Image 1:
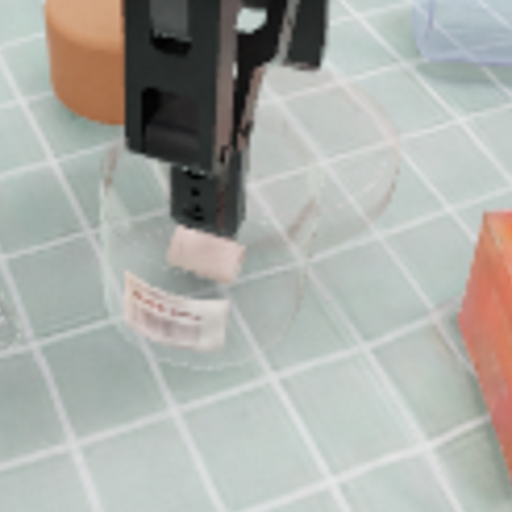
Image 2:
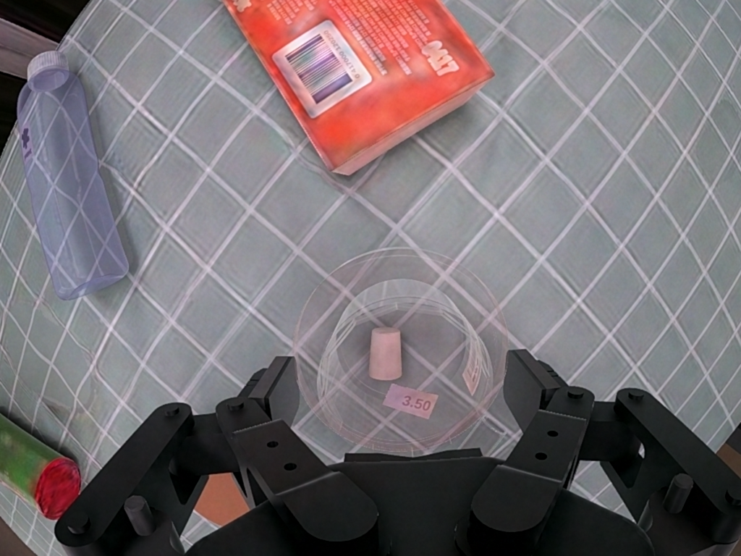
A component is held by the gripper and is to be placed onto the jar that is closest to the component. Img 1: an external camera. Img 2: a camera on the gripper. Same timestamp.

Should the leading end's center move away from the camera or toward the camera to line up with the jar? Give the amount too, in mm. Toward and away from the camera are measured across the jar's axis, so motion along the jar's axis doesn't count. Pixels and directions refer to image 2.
Away, 21.9 mm
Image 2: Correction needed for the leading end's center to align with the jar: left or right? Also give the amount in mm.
Right, 0.4 mm
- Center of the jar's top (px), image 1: (212, 167)
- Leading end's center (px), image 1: (275, 159)
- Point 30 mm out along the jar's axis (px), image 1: (215, 100)
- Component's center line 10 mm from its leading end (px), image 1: (278, 136)
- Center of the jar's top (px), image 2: (405, 389)
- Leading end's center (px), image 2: (400, 351)
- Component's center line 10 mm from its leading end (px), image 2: (402, 361)
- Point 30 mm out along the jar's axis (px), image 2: (409, 424)
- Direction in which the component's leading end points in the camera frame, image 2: [0.04, -0.16, 0.99]
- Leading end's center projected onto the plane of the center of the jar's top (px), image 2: (400, 343)
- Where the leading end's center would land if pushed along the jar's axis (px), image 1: (273, 181)
